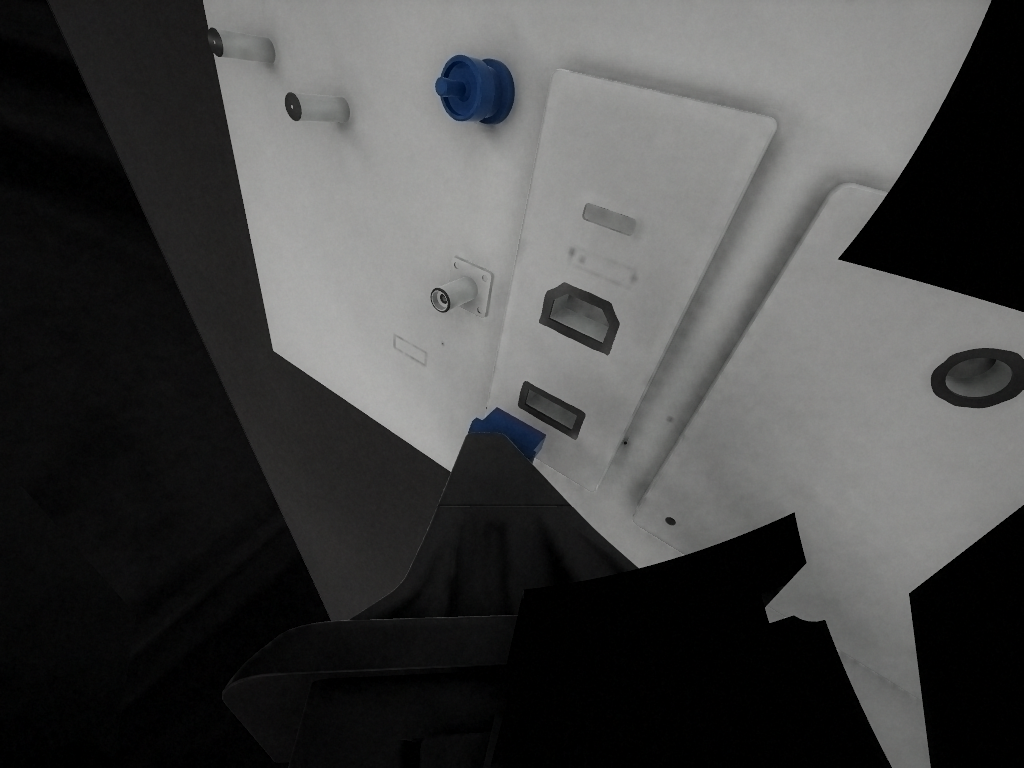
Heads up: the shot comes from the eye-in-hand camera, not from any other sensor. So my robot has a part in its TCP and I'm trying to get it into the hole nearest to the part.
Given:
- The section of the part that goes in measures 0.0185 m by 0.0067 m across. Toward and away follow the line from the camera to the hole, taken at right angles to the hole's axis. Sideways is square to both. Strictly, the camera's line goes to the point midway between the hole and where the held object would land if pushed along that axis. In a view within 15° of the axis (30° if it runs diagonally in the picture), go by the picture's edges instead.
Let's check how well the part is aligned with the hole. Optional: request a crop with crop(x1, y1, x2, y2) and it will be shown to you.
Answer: crop(490, 320, 650, 480)
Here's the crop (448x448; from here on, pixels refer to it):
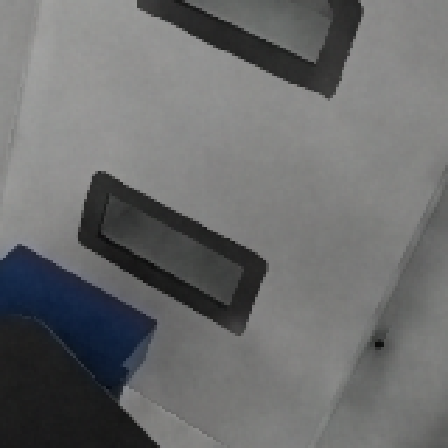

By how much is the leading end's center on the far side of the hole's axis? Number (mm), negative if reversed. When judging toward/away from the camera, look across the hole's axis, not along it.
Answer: 0.3

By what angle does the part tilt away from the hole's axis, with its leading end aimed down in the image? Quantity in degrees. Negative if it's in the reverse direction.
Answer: -1.9

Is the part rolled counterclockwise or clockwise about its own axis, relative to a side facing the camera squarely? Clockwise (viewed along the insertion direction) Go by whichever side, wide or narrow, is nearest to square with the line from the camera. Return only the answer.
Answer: Counterclockwise

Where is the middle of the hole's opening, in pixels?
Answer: (167, 251)

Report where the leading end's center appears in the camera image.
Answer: (81, 302)

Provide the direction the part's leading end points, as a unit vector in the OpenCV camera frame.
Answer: [0.51, -0.45, 0.73]

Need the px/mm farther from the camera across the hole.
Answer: 6.0

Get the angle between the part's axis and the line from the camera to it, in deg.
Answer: 46.7°

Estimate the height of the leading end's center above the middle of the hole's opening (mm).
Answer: 16.0 mm

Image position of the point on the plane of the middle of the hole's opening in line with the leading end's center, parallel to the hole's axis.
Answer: (149, 235)
